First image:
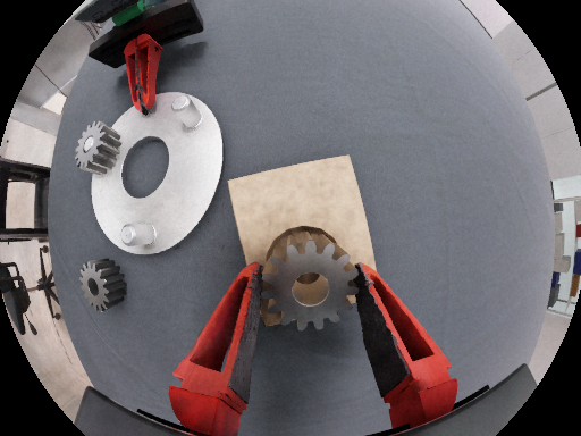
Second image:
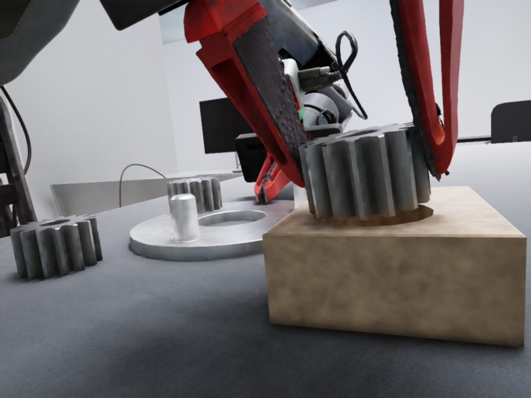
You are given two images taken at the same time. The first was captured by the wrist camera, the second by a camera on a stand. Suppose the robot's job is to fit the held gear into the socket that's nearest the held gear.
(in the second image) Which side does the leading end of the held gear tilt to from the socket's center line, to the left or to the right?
Right
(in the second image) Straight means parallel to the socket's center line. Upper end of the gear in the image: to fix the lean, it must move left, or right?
right
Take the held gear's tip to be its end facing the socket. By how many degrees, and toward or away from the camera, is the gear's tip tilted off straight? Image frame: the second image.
5 degrees, away from the camera.
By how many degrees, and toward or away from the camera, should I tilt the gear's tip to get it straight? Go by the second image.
5 degrees, toward the camera.
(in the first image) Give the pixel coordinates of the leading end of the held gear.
(306, 271)
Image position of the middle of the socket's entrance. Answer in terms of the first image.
(305, 265)
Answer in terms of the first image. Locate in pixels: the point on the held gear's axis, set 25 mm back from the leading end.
(310, 289)
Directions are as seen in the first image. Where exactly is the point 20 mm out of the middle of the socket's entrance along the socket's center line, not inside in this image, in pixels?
(310, 273)
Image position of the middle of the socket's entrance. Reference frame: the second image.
(369, 211)
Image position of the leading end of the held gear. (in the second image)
(368, 202)
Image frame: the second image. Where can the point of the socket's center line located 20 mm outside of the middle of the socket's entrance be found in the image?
(366, 157)
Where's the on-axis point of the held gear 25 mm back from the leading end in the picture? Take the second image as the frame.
(358, 134)
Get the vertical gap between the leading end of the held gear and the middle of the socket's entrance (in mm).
3.9 mm
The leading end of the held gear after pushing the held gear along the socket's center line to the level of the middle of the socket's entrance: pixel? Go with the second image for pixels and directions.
(368, 213)
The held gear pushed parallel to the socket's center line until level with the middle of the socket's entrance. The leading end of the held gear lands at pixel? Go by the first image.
(305, 269)
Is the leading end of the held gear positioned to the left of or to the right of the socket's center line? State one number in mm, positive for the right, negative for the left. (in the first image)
0.4
